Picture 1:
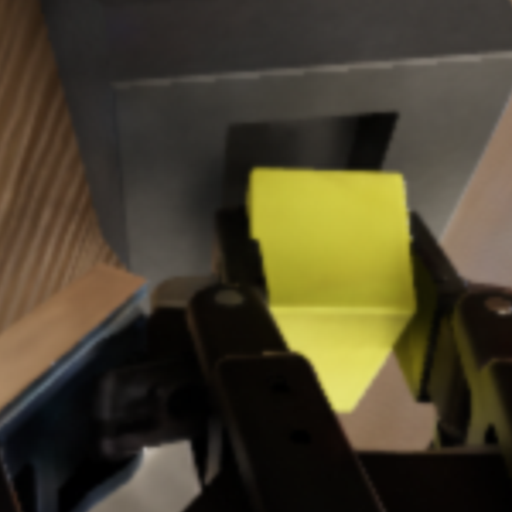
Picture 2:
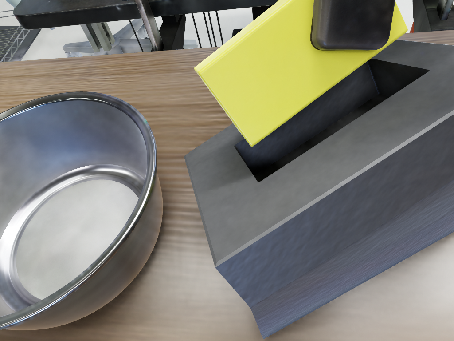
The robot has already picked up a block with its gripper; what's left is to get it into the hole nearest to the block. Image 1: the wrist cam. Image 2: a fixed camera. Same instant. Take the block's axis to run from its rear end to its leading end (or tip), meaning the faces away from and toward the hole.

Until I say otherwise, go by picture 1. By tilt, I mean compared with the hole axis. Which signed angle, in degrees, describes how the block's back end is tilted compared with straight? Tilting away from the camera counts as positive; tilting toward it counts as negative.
+2°
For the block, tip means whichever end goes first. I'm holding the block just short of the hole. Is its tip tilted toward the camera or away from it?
Toward the camera.
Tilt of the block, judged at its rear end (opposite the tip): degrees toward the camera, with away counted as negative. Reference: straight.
-2°
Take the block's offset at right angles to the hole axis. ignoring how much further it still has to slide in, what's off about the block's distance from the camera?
it's too close
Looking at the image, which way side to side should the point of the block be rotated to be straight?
Left
